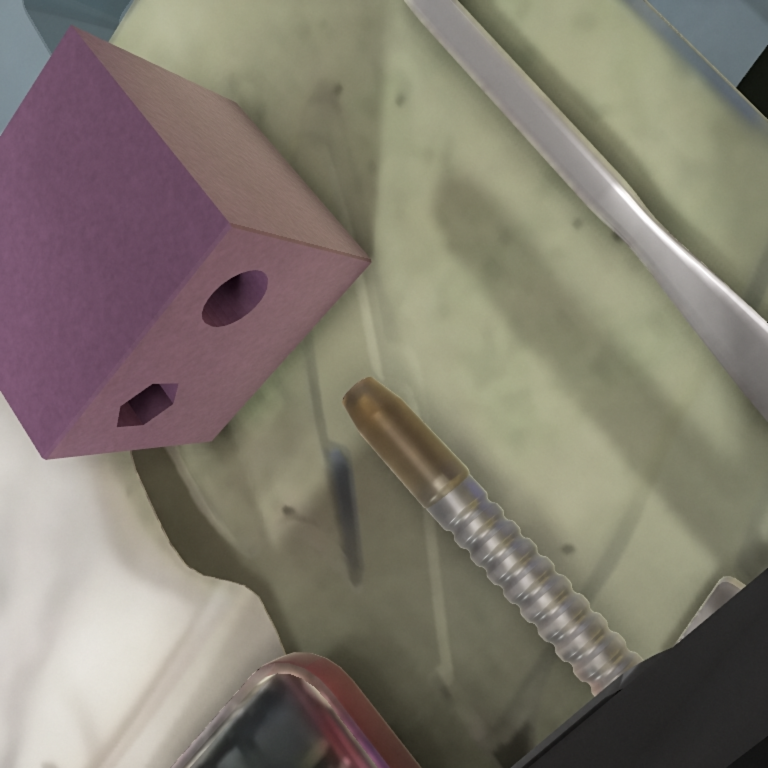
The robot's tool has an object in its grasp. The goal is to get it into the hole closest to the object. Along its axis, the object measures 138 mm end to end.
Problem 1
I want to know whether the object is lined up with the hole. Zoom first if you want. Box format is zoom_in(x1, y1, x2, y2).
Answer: zoom_in(90, 210, 560, 680)
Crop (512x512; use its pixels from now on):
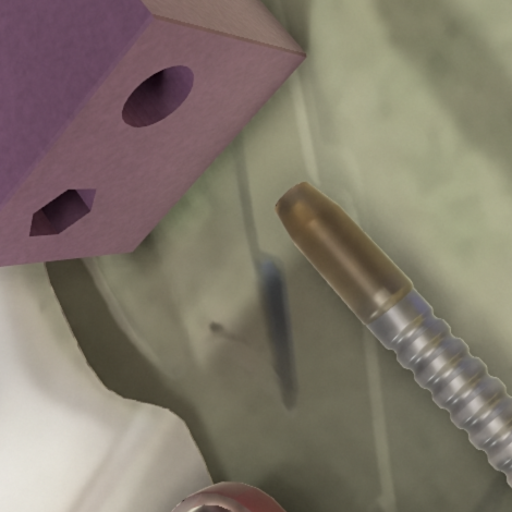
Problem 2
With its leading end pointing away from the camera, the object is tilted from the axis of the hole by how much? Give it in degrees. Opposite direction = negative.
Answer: -1
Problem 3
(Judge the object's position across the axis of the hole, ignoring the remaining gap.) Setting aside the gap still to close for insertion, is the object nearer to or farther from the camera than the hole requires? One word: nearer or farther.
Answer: farther
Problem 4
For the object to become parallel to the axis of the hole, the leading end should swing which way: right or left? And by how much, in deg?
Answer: right, 4°
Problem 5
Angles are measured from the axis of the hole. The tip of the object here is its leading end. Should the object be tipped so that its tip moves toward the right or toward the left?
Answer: Its tip should move toward the right.
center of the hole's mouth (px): (159, 97)
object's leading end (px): (289, 194)
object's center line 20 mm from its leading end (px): (390, 306)
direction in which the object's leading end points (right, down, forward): [-0.65, -0.71, 0.27]
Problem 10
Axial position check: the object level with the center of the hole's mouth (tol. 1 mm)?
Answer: no
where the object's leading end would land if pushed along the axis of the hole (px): (196, 77)
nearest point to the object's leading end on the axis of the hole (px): (252, 218)
